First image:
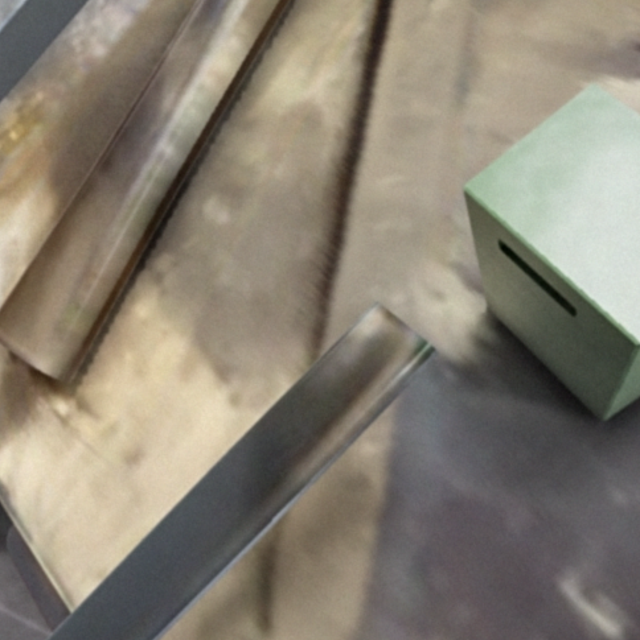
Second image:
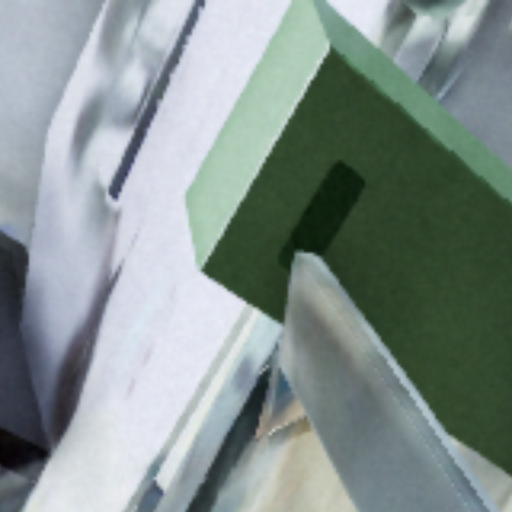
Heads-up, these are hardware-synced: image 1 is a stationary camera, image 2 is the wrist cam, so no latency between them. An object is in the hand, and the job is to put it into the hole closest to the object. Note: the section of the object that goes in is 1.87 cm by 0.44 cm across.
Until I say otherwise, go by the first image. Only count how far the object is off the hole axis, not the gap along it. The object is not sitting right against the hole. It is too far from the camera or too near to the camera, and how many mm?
Too near to the camera, by 1.5 mm.
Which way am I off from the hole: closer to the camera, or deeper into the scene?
Closer to the camera.
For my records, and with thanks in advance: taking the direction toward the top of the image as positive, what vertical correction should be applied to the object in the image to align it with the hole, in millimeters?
-7.6 mm
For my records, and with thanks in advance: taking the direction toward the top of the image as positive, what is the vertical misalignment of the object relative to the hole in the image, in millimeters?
+7.6 mm
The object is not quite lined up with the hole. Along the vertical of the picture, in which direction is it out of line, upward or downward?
Upward
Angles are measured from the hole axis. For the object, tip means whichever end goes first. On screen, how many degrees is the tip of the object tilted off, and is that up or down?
8°, up
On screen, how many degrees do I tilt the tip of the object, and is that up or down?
8°, down
